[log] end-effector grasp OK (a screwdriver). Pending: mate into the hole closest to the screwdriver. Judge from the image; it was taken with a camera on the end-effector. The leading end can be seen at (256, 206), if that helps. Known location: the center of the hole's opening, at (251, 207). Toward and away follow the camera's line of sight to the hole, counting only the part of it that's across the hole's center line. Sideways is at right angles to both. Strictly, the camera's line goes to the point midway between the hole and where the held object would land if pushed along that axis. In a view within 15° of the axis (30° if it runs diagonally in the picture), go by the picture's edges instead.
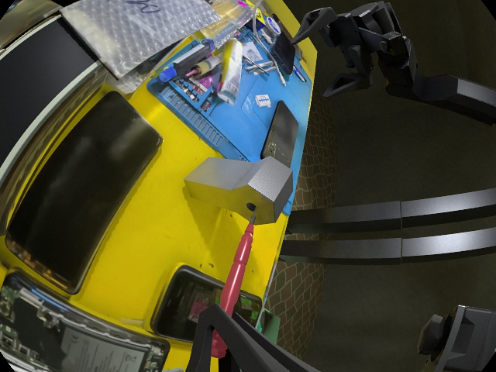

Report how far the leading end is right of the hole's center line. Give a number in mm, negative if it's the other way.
+3.1

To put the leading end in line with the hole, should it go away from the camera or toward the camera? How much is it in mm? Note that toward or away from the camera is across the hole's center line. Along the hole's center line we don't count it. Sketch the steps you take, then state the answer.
Leading end at (256, 206), hole at (251, 207)
Gap along the axis ≈ 2.6 mm
Pushed straight in, it lands at (257, 204)
Its miss has a component of 6.0 px toward the camera
Scale that way ≈ 0.69 px/mm
Offset = 6.0 / 0.69 = 8.7 mm
Answer: Away, 8.7 mm

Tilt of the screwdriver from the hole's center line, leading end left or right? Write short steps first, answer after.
Leading end at (256, 206)
50 mm back along its center line: (240, 259)
If it were straight, that would be at (224, 252)
The difference has a component of 17.6 px right
At about 1.41 px/mm, that's 17.6 / 1.41 = 12.5 mm
Its rear end leans asin(12.5 / 50) = 14° that way, so its leading end points left
Answer: Left

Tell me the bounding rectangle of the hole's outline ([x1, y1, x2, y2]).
[246, 202, 256, 211]

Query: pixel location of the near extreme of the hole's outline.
(253, 204)

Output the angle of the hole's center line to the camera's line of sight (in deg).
54 degrees
